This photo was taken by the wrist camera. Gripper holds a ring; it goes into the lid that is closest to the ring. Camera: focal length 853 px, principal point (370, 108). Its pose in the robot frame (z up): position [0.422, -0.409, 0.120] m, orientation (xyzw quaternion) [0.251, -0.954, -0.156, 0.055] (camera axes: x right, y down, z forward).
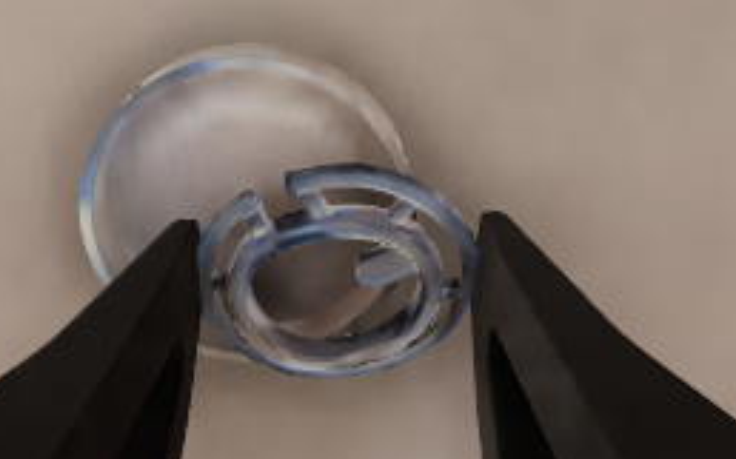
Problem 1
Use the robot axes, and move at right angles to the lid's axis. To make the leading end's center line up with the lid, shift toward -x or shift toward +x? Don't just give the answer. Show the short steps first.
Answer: Move to the right ≈ -12.4 mm, along [-0.93, -0.36, 0.00]
Move further from the camera ≈ -2.8 mm, along [-0.36, 0.93, 0.00]
x: -12.4 × -0.93 + -2.8 × -0.36 = 12.5 mm
Answer: +x
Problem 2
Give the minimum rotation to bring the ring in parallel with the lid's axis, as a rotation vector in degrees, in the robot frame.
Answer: [14, 7, 0]
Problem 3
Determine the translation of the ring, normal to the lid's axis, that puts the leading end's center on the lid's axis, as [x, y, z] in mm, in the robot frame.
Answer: [12.5, 1.8, 0.0]
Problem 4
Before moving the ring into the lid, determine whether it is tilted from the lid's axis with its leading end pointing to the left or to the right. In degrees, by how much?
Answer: 2° left
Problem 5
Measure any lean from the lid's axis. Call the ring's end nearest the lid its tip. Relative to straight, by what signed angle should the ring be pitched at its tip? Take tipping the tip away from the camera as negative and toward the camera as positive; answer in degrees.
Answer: -16°
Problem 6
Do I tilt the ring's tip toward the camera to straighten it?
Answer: No.
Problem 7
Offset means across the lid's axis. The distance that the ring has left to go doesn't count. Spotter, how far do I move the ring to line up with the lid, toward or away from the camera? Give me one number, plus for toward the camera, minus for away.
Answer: +2.8 mm
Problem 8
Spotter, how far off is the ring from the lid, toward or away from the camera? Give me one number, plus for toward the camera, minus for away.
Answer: -2.8 mm
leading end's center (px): (331, 272)
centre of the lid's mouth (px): (248, 219)
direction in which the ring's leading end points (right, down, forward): [-0.01, -0.58, 0.82]
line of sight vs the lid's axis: 27°
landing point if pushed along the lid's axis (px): (332, 247)
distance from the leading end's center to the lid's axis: 12.7 mm
